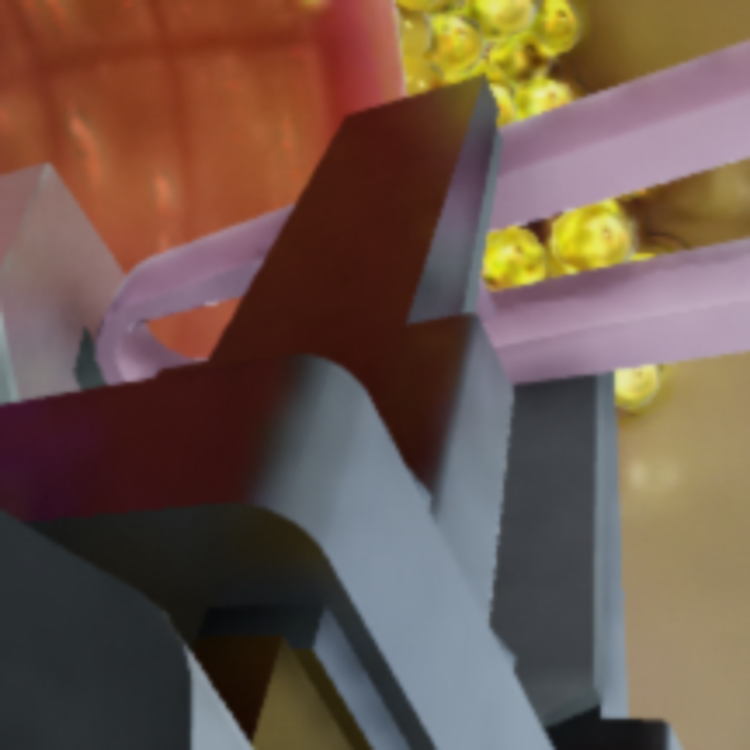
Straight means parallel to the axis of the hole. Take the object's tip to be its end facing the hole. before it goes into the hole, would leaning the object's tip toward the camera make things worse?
no
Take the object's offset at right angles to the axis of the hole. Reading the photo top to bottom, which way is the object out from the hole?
Toward the top
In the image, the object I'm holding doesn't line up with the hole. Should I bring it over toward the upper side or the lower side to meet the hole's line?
lower
